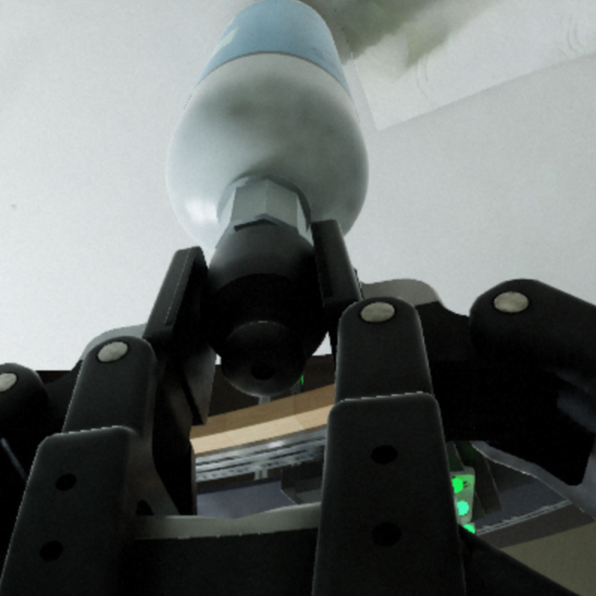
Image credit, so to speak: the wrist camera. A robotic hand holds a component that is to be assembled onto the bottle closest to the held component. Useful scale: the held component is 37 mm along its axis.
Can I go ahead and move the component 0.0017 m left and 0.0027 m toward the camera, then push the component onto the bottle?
No. Tilt the component's tail end 12° away from the camera, pivoting on its leading end. Then make that move, and push it straight on.

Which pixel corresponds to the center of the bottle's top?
(260, 251)

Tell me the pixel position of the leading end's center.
(266, 275)

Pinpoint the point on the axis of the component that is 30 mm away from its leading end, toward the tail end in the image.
(263, 349)

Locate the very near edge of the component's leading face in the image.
(269, 222)

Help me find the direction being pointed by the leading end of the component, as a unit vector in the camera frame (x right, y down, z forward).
[-0.01, -0.32, 0.95]

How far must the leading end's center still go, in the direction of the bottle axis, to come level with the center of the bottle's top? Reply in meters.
0.0058 m

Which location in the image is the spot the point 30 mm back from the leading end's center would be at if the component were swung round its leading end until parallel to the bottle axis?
(260, 373)

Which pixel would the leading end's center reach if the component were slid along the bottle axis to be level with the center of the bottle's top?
(267, 260)

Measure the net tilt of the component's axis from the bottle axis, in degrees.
12°
